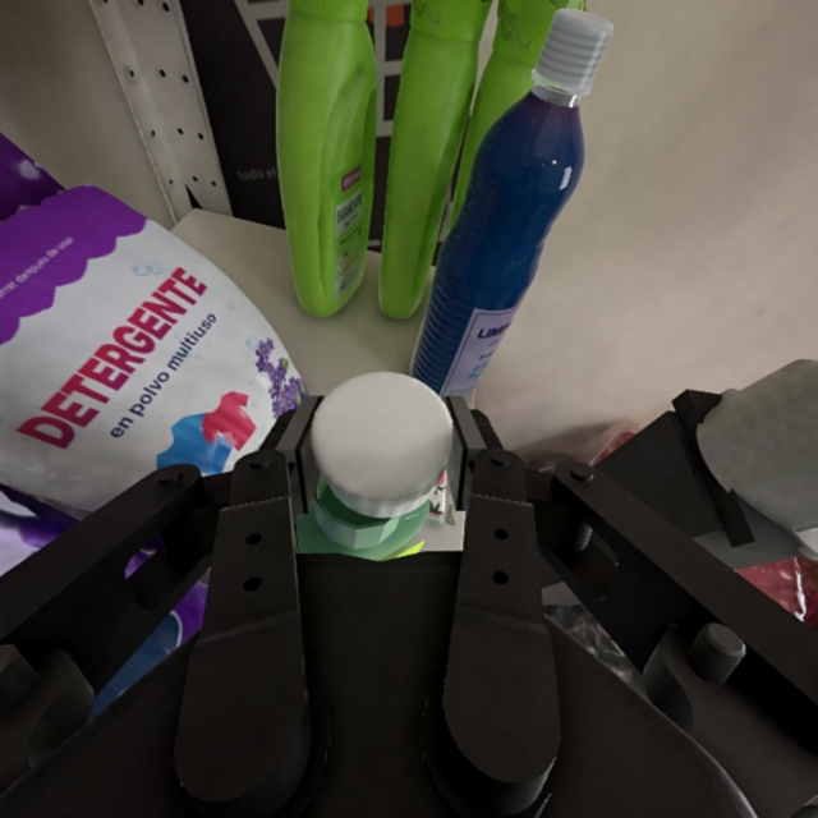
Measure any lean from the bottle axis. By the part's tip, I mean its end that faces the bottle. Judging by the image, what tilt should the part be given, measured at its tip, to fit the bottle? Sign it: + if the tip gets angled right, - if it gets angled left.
-4°
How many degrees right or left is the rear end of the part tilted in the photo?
4° left.
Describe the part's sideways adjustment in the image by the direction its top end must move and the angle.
Right, 4°
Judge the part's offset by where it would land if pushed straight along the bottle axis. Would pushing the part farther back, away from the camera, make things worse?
Yes
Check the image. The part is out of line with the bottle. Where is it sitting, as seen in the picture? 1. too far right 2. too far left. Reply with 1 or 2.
1
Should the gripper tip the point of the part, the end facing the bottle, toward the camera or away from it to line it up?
Toward the camera
